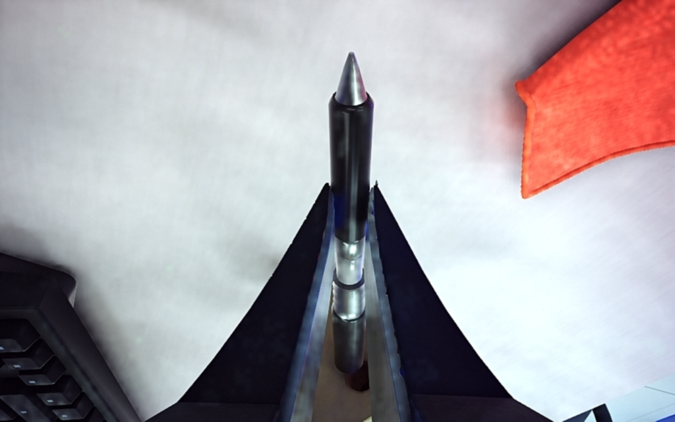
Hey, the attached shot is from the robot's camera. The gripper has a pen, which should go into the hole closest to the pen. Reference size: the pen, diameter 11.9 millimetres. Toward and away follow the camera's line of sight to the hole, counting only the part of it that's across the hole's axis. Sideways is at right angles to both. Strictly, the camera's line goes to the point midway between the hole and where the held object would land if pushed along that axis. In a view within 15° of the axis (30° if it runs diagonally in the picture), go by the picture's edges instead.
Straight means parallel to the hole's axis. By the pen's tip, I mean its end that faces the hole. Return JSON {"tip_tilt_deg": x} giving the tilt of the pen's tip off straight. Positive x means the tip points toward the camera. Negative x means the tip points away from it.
{"tip_tilt_deg": -8}
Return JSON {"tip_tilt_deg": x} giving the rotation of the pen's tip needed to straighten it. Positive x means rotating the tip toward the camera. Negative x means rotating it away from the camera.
{"tip_tilt_deg": 8}
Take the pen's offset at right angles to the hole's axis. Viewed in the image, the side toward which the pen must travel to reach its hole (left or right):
Right
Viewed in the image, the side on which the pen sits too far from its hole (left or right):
Left
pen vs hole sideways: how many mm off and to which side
1.4 mm, left
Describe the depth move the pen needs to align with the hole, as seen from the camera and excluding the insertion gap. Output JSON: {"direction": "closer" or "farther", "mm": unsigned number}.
{"direction": "closer", "mm": 7.7}
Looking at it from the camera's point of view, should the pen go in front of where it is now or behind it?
front
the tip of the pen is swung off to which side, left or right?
left
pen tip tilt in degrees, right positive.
-14
